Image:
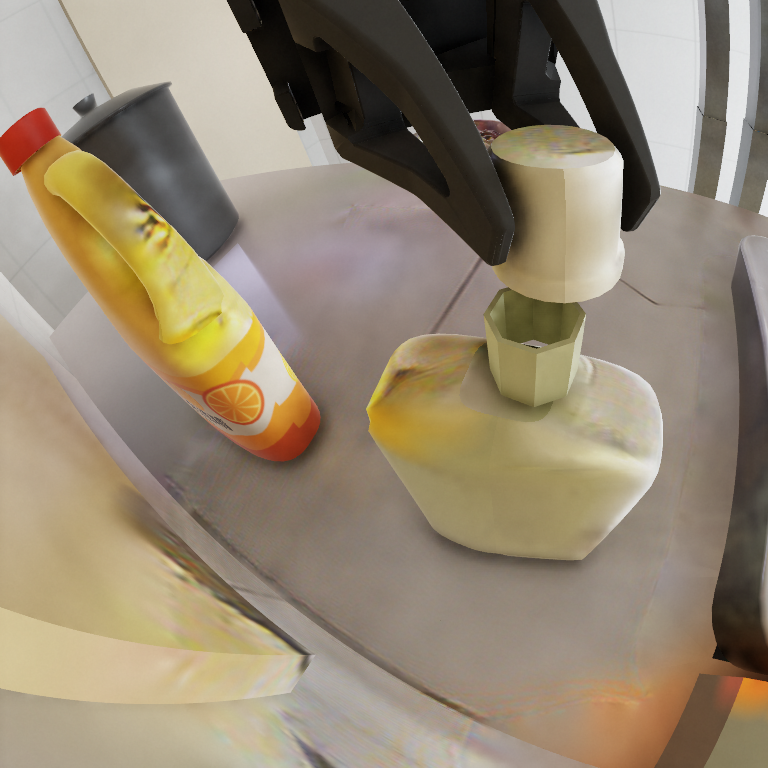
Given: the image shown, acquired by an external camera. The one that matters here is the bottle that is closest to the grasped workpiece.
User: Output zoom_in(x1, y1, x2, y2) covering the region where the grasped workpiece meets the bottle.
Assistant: zoom_in(370, 80, 710, 420)
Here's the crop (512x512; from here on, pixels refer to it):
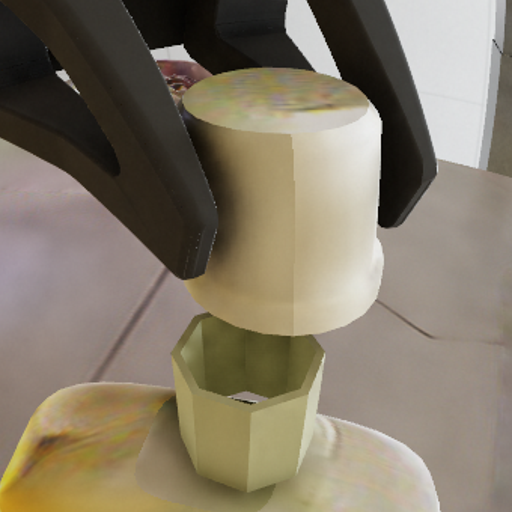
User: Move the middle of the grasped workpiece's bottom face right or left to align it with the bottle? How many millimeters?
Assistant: left, 5 mm
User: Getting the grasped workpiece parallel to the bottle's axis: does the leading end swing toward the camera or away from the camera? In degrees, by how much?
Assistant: toward, 1 degree
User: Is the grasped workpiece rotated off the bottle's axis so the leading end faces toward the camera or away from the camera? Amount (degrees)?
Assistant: away, 1 degree
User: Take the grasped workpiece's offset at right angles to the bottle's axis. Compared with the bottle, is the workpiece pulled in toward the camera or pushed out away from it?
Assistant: Pushed out
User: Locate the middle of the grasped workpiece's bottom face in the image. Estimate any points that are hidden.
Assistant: [281, 265]
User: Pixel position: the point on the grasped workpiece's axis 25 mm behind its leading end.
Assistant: [276, 106]
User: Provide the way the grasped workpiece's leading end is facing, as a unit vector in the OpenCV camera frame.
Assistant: [0.29, 0.57, 0.77]
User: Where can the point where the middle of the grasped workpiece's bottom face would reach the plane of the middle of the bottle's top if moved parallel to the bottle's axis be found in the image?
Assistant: [279, 329]
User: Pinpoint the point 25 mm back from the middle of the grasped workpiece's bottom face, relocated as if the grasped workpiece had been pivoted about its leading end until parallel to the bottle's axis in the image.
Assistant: [276, 105]
